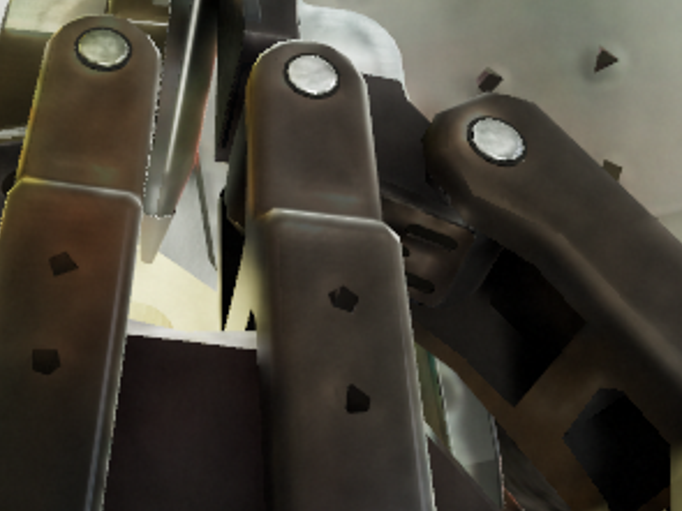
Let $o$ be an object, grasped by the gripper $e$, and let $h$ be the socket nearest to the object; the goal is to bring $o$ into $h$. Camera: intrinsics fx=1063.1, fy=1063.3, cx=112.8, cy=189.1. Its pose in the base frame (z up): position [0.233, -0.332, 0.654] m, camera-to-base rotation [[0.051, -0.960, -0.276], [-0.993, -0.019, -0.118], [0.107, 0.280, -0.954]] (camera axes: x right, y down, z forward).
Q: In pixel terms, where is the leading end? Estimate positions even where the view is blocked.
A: (147, 260)
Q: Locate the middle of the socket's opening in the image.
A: (133, 330)
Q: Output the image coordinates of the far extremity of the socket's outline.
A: (137, 301)
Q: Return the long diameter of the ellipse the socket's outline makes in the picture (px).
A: 82 px
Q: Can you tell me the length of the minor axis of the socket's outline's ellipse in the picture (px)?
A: 59 px
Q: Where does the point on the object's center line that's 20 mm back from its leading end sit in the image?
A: (165, 150)
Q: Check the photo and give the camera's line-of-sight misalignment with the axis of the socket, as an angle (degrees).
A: 44 deg
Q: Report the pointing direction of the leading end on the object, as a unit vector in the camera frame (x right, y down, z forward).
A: [-0.12, 0.88, 0.46]
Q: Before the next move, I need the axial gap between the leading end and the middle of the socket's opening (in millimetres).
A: 14.2 mm
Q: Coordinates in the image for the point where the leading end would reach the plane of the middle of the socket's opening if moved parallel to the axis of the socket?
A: (138, 321)
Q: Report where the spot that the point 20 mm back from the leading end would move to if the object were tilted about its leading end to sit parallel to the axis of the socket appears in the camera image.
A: (161, 162)
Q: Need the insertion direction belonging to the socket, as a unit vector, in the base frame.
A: [-0.92, 0.00, -0.38]
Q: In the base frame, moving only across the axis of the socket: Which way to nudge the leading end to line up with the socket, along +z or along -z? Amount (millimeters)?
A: +z, 1.9 mm
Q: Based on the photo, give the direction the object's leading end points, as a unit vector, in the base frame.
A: [-0.98, 0.05, -0.20]
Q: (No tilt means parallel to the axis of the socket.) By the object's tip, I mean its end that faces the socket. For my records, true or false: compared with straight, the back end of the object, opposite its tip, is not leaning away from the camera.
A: False
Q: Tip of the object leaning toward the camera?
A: Yes
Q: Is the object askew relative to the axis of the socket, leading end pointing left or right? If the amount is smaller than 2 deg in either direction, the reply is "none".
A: none
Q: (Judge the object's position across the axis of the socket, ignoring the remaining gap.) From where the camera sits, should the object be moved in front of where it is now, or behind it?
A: in front
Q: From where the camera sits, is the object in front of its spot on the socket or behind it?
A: behind
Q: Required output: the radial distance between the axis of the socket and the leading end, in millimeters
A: 2.3 mm
